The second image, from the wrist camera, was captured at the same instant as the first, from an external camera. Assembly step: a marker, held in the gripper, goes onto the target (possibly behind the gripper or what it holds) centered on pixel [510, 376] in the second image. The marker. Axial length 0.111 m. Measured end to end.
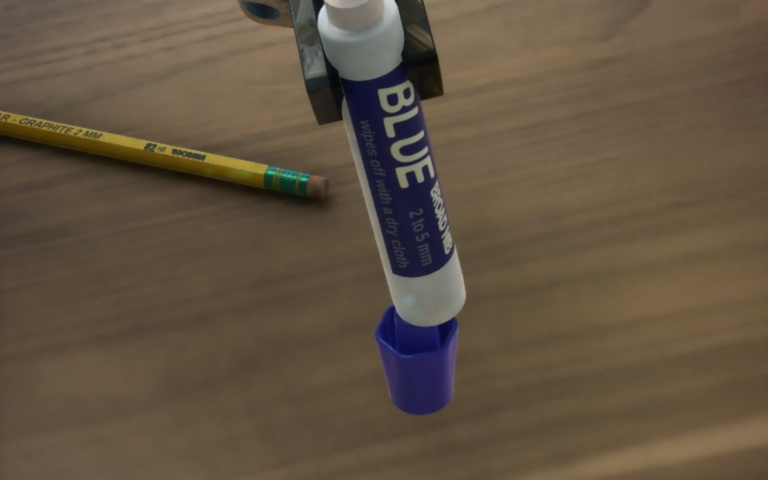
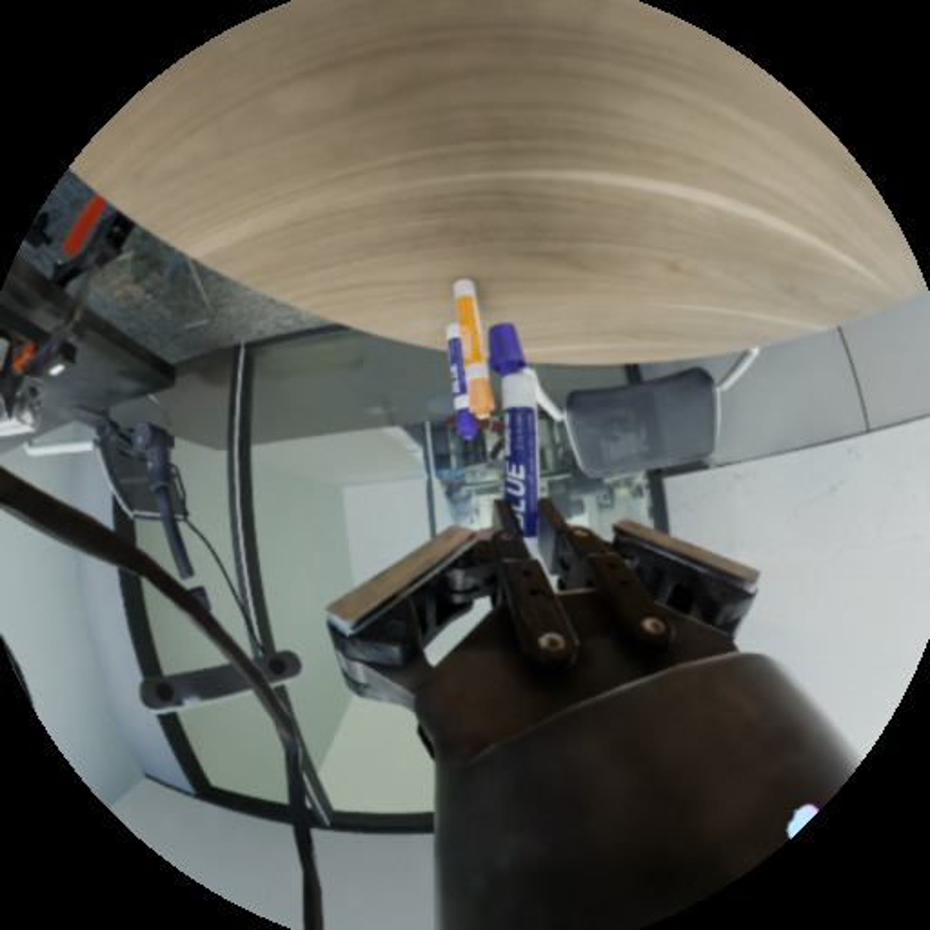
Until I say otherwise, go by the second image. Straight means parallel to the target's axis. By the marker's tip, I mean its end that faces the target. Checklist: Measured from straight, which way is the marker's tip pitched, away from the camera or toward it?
The tip is pitched 2° away from the camera.
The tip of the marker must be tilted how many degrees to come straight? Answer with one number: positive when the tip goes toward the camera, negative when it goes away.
+2°
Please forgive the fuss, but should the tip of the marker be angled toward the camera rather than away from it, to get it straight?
Yes
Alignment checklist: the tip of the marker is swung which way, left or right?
right
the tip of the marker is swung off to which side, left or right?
right
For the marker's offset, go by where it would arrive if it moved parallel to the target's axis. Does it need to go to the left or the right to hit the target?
left
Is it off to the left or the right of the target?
right
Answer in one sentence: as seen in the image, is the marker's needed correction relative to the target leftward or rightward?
Its needed correction is leftward.
